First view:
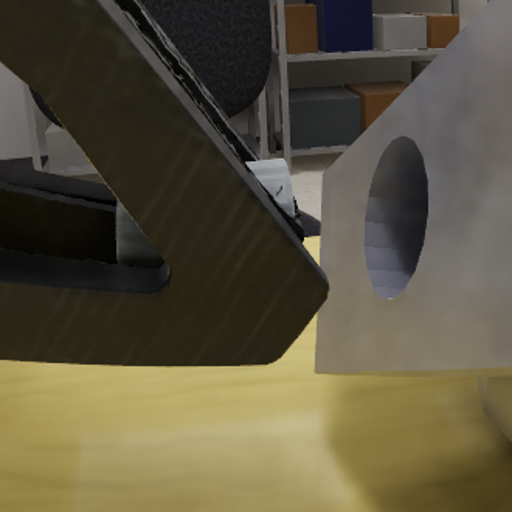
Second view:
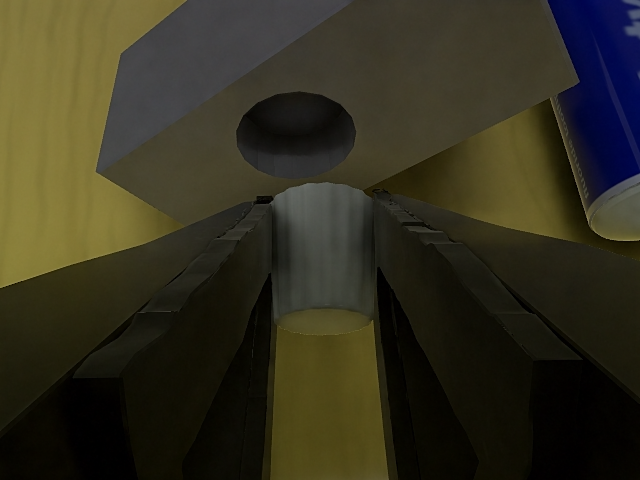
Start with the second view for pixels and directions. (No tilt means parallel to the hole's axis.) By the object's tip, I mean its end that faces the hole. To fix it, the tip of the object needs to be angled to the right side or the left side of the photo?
It needs to be angled to the left side.
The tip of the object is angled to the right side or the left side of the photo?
It is angled to the right side.
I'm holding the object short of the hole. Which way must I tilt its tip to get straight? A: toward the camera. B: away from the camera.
B
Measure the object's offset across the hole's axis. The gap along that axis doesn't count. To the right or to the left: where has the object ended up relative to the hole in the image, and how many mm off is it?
To the right, 3.3 mm
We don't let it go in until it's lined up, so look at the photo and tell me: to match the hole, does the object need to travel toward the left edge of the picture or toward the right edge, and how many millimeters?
Toward the left edge, 3.3 mm
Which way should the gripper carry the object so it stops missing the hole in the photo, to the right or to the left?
It should carry it to the left.
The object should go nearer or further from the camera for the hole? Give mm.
Nearer, 2.2 mm.
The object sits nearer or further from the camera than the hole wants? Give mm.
Further, 2.2 mm.
